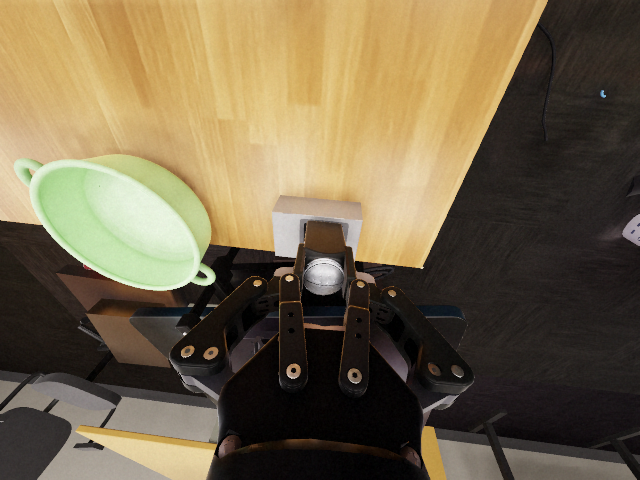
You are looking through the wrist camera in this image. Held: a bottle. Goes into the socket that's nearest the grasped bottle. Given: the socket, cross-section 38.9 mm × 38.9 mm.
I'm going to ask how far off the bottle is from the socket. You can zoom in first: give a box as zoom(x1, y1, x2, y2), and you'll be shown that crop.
zoom(270, 180, 400, 310)
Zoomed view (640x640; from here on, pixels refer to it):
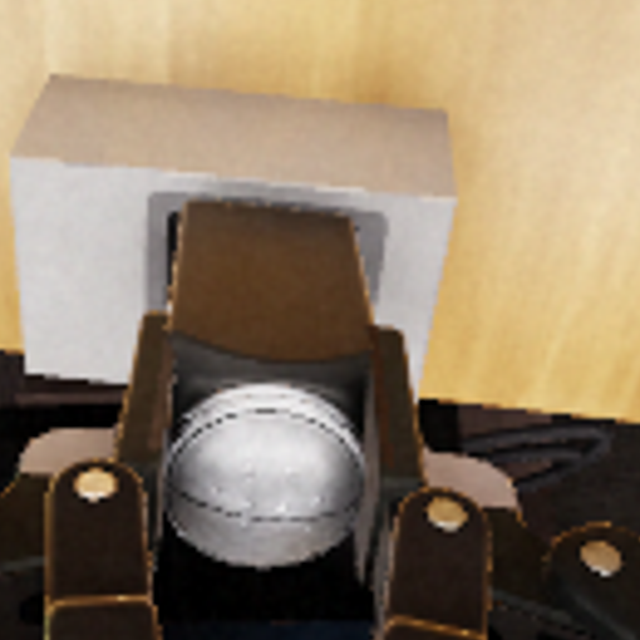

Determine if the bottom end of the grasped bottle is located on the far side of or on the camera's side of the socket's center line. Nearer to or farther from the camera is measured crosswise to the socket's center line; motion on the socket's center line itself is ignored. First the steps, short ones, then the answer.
Leading end at [258, 280], socket at [259, 298]
Gap along the axis ≈ 3.5 mm
Pushed straight in, it lands at [260, 270]
Its miss has a component of 27.5 px towards the camera
Scale that way ≈ 3.97 px/mm
Offset = 27.5 / 3.97 = 6.9 mm
Answer: Camera's side

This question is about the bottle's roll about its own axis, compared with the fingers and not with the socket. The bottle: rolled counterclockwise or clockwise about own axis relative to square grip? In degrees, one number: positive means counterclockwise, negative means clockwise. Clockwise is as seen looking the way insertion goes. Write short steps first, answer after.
Across its leading end, its midline runs from [175, 272] to [341, 288]
Square in the fingers, that would run from [174, 274] to [342, 286]
So it's rolled about 2° clockwise
Answer: -2

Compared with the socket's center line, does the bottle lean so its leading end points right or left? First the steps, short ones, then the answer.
Leading end at [258, 280]
50 mm back along its center line: [262, 429]
If it were straight, that would be at [233, 460]
The difference has a component of 24.2 px right
At about 6.21 px/mm, that's 24.2 / 6.21 = 3.9 mm
Its rear end leans asin(3.9 / 50) = 4° that way, so its leading end points left
Answer: Left

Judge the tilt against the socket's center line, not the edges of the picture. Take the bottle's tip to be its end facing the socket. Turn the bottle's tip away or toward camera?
toward

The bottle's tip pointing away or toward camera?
away

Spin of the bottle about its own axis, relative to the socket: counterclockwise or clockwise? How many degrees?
3° clockwise

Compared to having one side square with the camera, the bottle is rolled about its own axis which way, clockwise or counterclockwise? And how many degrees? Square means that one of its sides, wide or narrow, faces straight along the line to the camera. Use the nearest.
8° clockwise

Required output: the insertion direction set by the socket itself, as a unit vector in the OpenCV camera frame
[0.09, -0.60, 0.80]

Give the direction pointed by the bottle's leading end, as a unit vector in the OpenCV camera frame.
[0.00, -0.49, 0.87]
